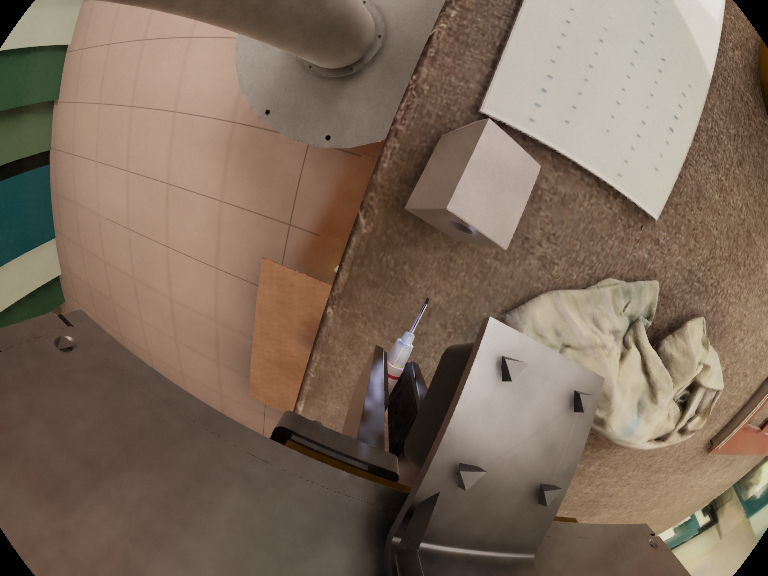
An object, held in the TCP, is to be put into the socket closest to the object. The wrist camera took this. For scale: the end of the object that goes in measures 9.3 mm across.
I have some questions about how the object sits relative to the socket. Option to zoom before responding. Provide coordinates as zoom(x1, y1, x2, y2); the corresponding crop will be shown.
zoom(290, 190, 500, 400)
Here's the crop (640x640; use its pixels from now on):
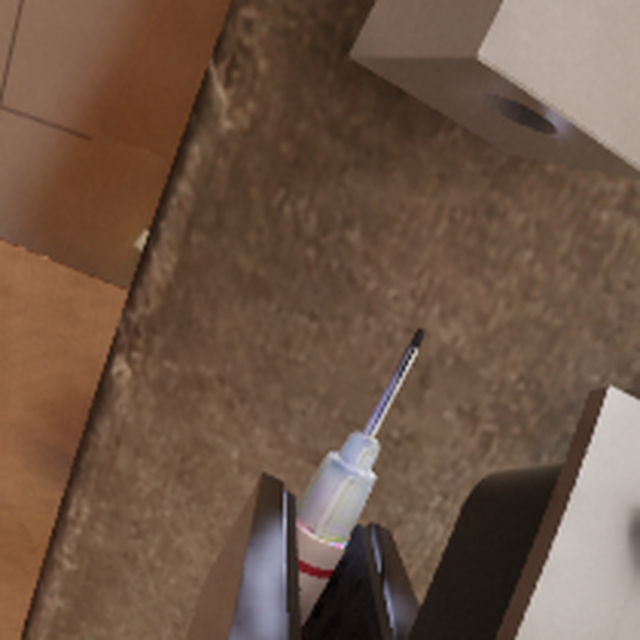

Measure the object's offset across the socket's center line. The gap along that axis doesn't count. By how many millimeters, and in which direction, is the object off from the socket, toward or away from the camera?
10.0 mm away from the camera

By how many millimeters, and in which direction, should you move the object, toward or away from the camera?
10.0 mm toward the camera

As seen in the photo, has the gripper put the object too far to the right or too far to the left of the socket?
It has put it too far to the right.

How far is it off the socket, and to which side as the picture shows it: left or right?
1.3 mm to the right
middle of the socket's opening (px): [518, 113]
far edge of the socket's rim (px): [515, 121]
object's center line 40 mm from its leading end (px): [306, 551]
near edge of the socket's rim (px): [522, 104]
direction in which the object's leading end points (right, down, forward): [0.45, -0.89, -0.06]
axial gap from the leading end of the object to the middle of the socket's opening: 34.5 mm
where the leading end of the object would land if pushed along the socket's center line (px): [520, 129]
